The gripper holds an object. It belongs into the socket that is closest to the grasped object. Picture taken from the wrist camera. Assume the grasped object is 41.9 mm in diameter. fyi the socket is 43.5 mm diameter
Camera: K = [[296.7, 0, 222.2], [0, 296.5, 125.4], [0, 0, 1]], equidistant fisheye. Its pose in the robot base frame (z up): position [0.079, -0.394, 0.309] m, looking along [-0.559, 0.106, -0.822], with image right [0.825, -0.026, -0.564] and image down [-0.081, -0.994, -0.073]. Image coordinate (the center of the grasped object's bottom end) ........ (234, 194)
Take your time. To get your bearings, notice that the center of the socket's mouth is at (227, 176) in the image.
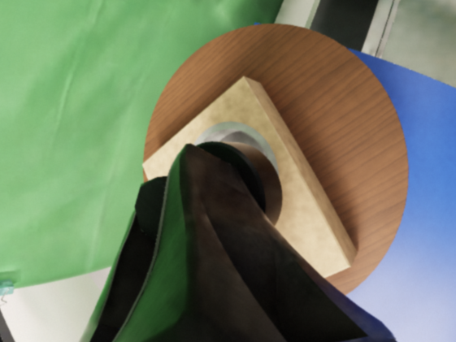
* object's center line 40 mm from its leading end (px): (162, 210)
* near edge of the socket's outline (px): (270, 168)
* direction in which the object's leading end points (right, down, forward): [0.56, 0.06, 0.82]
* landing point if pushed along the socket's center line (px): (249, 191)
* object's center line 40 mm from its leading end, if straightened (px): (161, 209)
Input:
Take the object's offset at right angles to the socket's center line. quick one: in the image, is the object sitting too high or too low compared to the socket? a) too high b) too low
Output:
b
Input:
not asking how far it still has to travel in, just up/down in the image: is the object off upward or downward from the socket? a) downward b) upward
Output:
a
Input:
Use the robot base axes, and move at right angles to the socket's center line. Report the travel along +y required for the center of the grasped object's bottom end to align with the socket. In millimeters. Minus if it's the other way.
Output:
+6.2
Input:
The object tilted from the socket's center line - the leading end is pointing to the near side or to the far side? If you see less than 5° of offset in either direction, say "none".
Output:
none
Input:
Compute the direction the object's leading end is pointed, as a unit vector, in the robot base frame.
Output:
[0.00, 0.01, -1.00]
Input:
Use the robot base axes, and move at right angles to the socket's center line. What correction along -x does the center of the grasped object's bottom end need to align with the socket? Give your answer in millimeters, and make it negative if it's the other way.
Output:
+11.0
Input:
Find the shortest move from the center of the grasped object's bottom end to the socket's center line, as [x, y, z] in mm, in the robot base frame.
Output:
[-11.0, 6.2, 0.0]
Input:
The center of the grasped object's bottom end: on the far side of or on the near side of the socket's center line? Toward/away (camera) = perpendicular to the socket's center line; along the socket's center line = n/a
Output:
near side
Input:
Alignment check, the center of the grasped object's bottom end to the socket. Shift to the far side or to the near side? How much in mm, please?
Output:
far side, 9.7 mm
